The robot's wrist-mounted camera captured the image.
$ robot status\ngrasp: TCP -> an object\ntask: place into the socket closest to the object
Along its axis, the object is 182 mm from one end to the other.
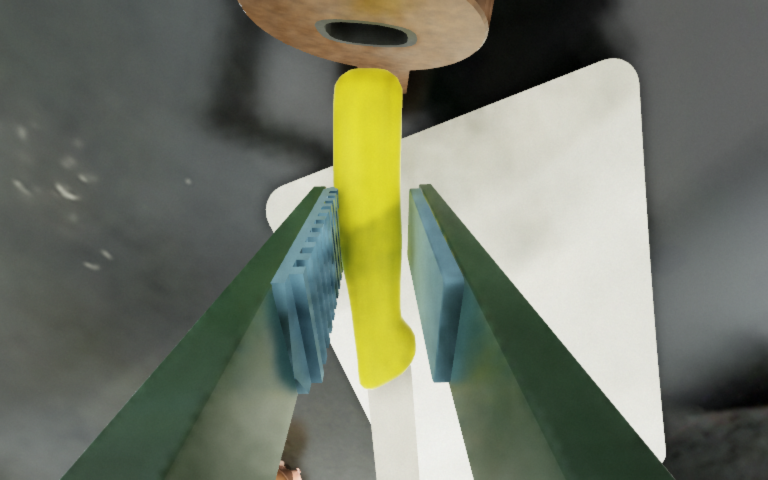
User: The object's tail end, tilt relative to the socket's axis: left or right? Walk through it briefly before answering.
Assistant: Leading end at (364, 69)
50 mm back along its center line: (374, 245)
If it were straight, that would be at (351, 238)
The difference has a component of 21.3 px right
At about 3.16 px/mm, that's 21.3 / 3.16 = 6.7 mm
Its tail end leans asin(6.7 / 50) = 8° that way, so its leading end points left
Final answer: Right
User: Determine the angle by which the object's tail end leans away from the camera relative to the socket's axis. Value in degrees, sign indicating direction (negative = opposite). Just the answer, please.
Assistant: -13
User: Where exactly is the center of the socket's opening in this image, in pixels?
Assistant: (366, 34)
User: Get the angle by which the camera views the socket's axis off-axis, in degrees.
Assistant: 71
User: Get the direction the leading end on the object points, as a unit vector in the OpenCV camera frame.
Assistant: [-0.05, -1.00, -0.08]
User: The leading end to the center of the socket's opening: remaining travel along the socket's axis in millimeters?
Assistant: 8.3 mm
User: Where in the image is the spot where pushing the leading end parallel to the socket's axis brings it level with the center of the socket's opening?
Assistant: (367, 35)
